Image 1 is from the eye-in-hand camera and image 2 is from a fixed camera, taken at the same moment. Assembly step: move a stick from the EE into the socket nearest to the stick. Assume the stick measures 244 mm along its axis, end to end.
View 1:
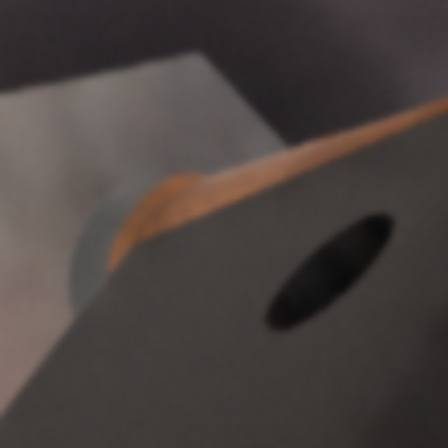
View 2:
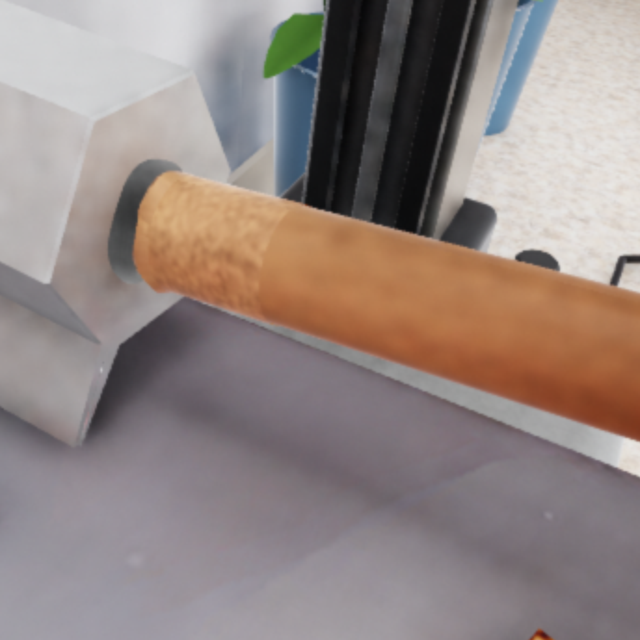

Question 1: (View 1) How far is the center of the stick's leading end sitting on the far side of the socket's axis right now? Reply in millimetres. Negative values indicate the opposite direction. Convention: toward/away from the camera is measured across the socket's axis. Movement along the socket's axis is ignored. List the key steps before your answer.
View 1: leading end at (205,298), socket at (175,306)
View 2: leading end at (166,229), socket at (150,220)
Let g be the gap along the axis, d the offset away from view 1's camera, and s the offset downward in view 1
s ≈ 0.3 mm
In view 1 it looks 2.3 mm out along the axis: 0.62 g + 0.78 d = 2.3
In view 2 it looks 0.3 mm across the axis (down is positive): 0.98 d + 0.18 s = 0.3
Solving: g = 3.4 mm, d = 0.3 mm
Final answer: 0.3

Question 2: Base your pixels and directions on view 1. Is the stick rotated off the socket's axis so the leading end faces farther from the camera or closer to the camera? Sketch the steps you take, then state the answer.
Leading end at (205,298)
10 mm back along its center line: (273,278)
If it were straight, that would be at (283,267)
The difference has a component of 12.0 px closer to the camera
At about 10.01 px/mm, that's 12.0 / 10.01 = 1.2 mm
Its back end leans asin(1.2 / 10) = 7° that way, so its leading end points farther from the camera
Final answer: Farther
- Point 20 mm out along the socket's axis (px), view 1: (332,243)
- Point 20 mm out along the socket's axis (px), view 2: (255,266)
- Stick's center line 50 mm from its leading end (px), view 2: (464,316)
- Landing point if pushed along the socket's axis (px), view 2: (148,221)
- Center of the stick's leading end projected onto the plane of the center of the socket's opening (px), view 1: (179,308)
